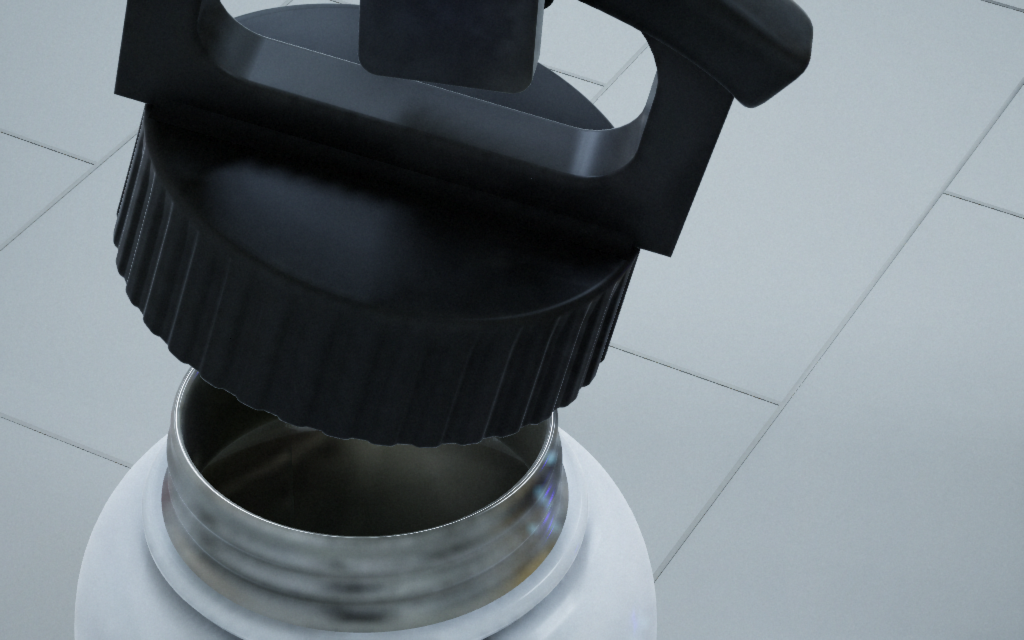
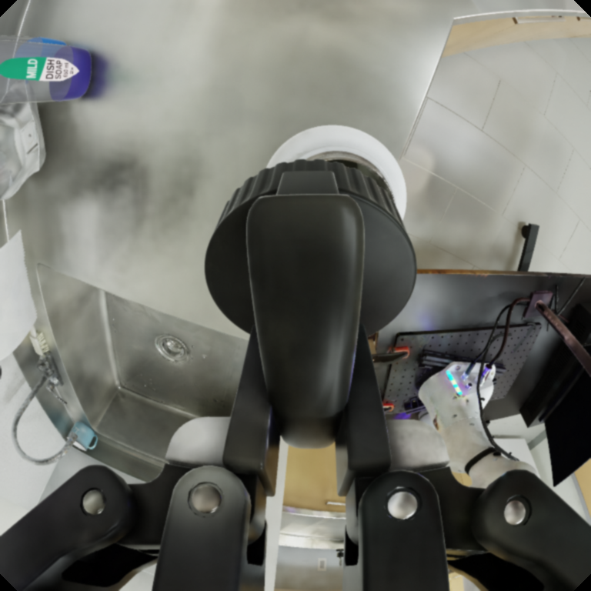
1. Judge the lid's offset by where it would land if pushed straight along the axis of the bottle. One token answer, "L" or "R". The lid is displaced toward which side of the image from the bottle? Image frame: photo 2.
L
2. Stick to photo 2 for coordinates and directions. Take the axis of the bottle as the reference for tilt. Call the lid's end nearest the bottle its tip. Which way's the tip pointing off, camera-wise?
Toward the camera.
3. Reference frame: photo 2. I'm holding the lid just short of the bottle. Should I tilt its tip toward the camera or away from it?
Away from the camera.
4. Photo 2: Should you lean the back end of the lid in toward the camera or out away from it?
toward
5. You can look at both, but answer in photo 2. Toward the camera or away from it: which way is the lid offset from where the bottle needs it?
Away
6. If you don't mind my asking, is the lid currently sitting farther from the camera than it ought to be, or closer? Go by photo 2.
farther
